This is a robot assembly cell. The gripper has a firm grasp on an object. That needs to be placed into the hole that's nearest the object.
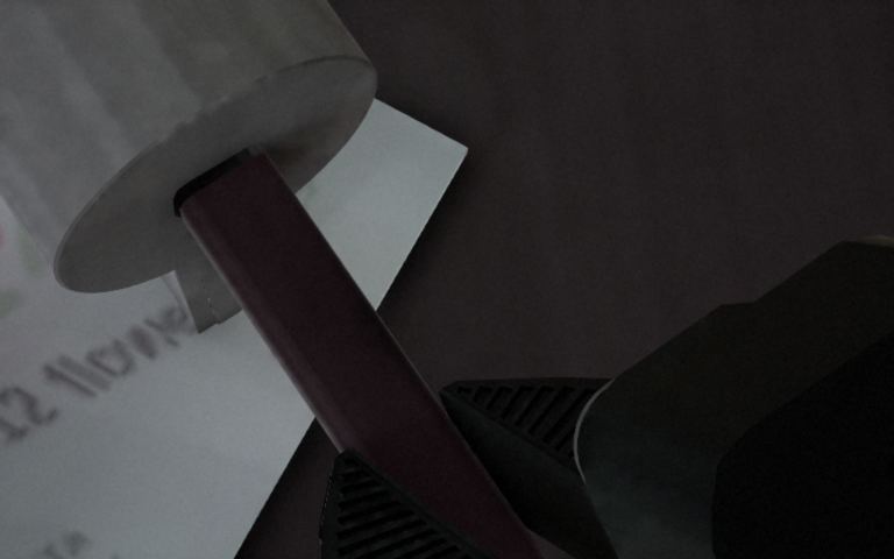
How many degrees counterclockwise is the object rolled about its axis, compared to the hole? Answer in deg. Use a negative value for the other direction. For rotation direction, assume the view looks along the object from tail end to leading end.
5
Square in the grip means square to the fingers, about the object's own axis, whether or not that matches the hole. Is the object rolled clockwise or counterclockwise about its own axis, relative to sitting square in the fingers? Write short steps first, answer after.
Across its leading end, its midline runs from (181,215) to (268,161)
Square in the fingers, that would run from (181,213) to (268,163)
So it's rolled about 8° counterclockwise
=> counterclockwise
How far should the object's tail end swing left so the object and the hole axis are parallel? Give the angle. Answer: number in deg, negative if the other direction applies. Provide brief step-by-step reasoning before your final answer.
Leading end at (225,188)
50 mm back along its center line: (363,390)
If it were straight, that would be at (362,388)
The difference has a component of 0.0 px right
At about 5.11 px/mm, that's 0.0 / 5.11 = 0.0 mm
Its tail end leans asin(0.0 / 50) = 0° that way
=> 0
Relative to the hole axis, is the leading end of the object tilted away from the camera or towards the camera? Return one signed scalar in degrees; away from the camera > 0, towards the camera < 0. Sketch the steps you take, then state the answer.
Leading end at (225,188)
50 mm back along its center line: (363,390)
If it were straight, that would be at (362,388)
The difference has a component of 1.5 px away from the camera
At about 1.14 px/mm, that's 1.5 / 1.14 = 1.3 mm
Its tail end leans asin(1.3 / 50) = 1° that way, so its leading end points towards the camera
=> -1
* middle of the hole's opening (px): (220,179)
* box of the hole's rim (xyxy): [173, 141, 266, 217]
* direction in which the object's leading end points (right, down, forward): [-0.56, -0.80, 0.21]
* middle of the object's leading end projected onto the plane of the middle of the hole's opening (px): (219,179)
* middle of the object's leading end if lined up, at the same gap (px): (226,188)
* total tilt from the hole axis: 2 degrees
